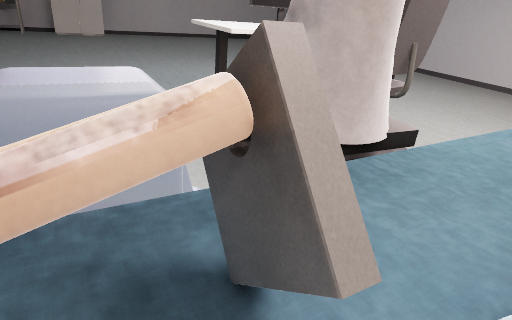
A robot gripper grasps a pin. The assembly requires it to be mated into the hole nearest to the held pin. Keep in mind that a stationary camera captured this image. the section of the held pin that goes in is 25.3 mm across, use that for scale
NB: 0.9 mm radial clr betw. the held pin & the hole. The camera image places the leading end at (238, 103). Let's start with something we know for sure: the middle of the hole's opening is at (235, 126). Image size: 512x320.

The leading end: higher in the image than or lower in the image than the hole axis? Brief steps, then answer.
Leading end at (238, 103), hole at (235, 126)
Gap along the axis ≈ 6.4 mm
Pushed straight in, it lands at (253, 102)
Its miss has a component of 21.5 px up in the image
Scale that way ≈ 2.52 px/mm
Offset = 21.5 / 2.52 = 8.5 mm
Answer: higher

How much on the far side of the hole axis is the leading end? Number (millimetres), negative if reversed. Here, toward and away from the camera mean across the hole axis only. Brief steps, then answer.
Leading end at (238, 103), hole at (235, 126)
Gap along the axis ≈ 6.4 mm
Pushed straight in, it lands at (253, 102)
Its miss has a component of 20.2 px towards the camera
Scale that way ≈ 1.16 px/mm
Offset = 20.2 / 1.16 = 17.4 mm
Answer: -17.4

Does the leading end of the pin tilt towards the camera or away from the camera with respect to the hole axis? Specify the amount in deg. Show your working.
If it were straight, the pin would be seen about 63° from end-on
It's seen about 69° from end-on
Its tail end leans 69 - 63 = 6° away from the camera, so its leading end points towards the camera
Answer: towards, 6°

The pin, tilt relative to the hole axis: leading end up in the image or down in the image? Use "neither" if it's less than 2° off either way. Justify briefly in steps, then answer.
Leading end at (238, 103)
50 mm back along its center line: (101, 156)
If it were straight, that would be at (88, 114)
The difference has a component of 43.8 px down in the image
At about 3.28 px/mm, that's 43.8 / 3.28 = 13.4 mm
Its tail end leans asin(13.4 / 50) = 16° that way, so its leading end points up in the image
Answer: up
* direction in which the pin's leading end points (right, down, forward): [0.86, -0.39, 0.34]
